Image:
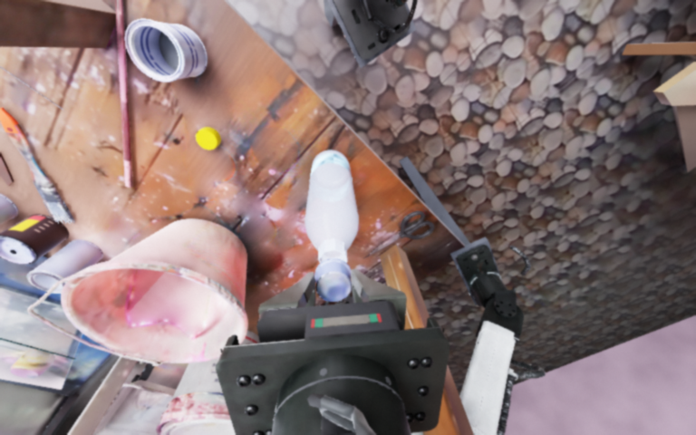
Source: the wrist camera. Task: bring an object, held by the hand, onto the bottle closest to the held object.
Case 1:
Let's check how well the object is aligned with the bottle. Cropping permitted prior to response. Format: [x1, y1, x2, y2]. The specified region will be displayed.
[280, 220, 380, 320]
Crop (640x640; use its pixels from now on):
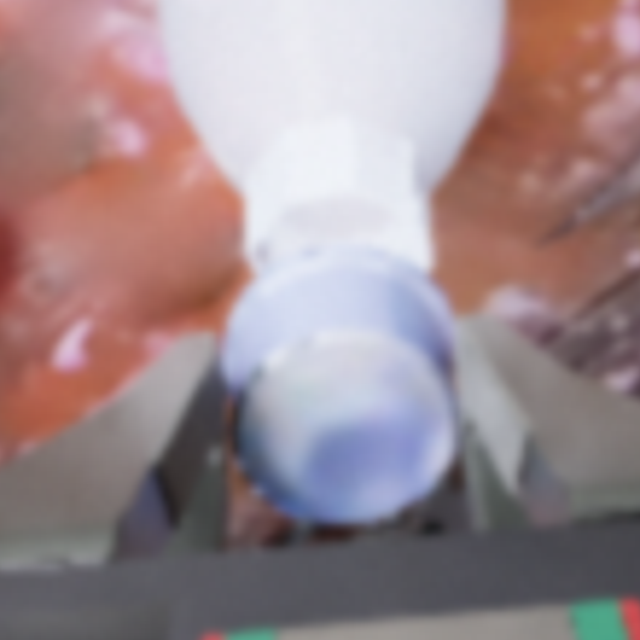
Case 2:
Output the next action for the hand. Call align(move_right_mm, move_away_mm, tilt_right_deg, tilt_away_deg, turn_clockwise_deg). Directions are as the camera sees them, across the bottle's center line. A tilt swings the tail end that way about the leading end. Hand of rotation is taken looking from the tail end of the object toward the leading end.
align(-0.1, -5.7, -1, 14, 0)
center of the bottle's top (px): (338, 256)
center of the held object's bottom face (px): (341, 347)
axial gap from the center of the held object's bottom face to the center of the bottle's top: 12.4 mm
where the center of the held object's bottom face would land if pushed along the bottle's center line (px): (340, 284)
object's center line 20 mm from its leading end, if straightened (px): (344, 462)
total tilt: 14°
